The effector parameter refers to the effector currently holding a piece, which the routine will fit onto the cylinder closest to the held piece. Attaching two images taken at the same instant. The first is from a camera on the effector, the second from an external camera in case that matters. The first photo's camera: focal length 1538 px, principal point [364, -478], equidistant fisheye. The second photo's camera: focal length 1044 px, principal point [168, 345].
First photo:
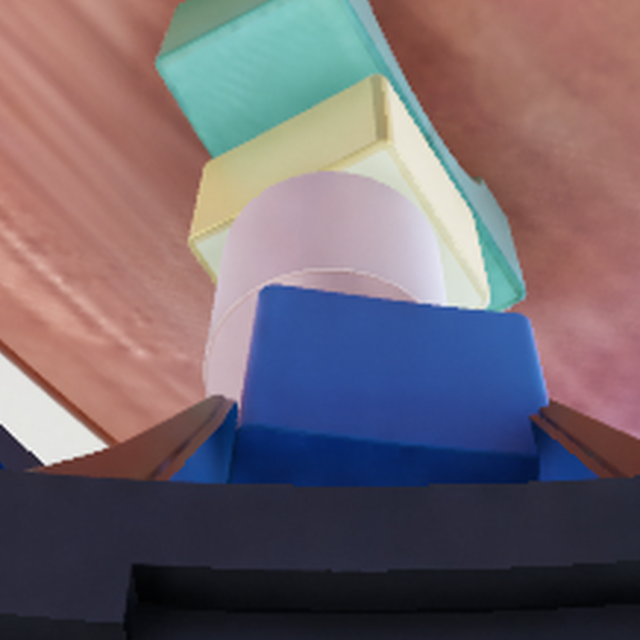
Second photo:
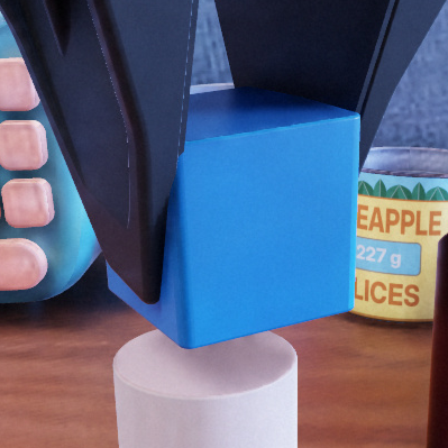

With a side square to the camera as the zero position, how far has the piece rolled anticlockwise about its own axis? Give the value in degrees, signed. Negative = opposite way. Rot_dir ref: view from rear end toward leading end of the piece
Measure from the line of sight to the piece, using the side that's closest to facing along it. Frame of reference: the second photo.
+27

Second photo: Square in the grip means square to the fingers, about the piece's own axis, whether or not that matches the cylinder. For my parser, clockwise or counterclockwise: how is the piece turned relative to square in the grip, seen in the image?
clockwise

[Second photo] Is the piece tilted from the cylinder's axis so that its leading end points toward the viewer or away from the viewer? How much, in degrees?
1° away

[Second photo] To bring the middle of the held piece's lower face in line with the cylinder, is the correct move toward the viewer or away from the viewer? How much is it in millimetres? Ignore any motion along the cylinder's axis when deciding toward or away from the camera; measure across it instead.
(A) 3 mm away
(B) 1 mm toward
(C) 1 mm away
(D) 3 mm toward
D

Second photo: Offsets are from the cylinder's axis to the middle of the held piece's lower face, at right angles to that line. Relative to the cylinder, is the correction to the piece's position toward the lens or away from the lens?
Toward the lens

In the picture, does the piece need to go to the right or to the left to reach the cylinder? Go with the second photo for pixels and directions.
It needs to go to the left.

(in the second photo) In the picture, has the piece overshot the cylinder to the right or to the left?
It has overshot to the right.
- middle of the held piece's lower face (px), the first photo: [376, 410]
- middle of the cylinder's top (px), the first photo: [329, 378]
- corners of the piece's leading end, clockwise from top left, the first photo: [259, 279], [533, 313], [484, 526], [225, 496]
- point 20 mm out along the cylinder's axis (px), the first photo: [328, 472]
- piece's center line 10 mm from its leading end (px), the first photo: [377, 459]
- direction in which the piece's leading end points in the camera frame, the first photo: [-0.01, 0.02, 1.00]
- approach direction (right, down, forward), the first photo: [-0.02, 0.03, 1.00]
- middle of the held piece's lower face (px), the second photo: [227, 298]
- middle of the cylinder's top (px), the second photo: [204, 355]
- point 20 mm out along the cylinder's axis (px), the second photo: [199, 232]
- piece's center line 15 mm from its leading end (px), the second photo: [224, 204]
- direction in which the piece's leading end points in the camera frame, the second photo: [0.05, 0.91, 0.41]
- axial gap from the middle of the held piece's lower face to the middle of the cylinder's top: 8 mm
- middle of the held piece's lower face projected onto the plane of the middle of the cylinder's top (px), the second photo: [228, 346]
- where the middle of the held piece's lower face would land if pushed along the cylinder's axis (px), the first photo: [374, 375]

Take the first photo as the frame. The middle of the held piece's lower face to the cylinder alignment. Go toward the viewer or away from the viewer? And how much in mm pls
0 mm
